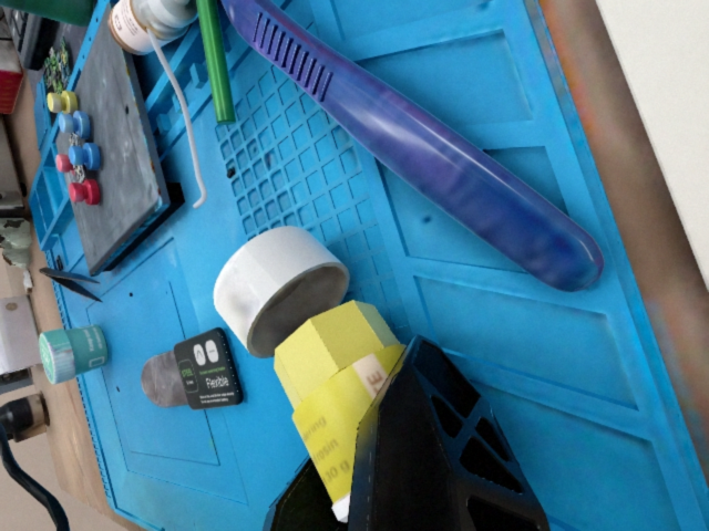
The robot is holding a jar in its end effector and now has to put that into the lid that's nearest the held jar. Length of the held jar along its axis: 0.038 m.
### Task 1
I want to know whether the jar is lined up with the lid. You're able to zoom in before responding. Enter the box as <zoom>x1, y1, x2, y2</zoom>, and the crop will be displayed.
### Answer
<zoom>190, 200, 440, 450</zoom>
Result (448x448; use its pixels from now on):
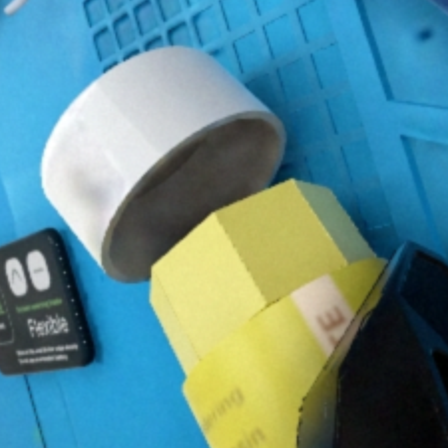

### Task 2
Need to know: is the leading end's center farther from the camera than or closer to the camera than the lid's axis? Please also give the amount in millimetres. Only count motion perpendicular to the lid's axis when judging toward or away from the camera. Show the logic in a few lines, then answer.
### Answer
Leading end at (240, 243), lid at (200, 200)
Gap along the axis ≈ 9.6 mm
Pushed straight in, it lands at (200, 200)
Its miss has a component of 0.2 px farther from the camera
Scale that way ≈ 2.88 px/mm
Offset = 0.2 / 2.88 = 0.1 mm
Final answer: Farther, 0.1 mm

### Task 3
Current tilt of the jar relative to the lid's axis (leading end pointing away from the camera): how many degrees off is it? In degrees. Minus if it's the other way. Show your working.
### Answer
If it were straight, the jar would be seen about 69° from end-on
It's seen about 70° from end-on
Its tail end leans 70 - 69 = 1° farther from the camera, so its leading end points closer to the camera
Final answer: -1

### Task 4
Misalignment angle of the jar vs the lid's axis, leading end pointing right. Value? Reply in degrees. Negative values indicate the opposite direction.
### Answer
+11

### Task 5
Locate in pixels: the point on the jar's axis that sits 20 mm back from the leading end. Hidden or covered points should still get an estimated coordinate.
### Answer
(312, 365)

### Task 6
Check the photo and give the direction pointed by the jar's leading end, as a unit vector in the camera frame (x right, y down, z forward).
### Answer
[-0.51, -0.74, 0.44]

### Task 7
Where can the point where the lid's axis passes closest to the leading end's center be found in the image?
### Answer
(240, 243)

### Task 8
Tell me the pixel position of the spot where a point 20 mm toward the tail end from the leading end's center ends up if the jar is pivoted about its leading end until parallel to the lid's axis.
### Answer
(334, 346)

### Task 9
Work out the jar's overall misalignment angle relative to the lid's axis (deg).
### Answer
11°
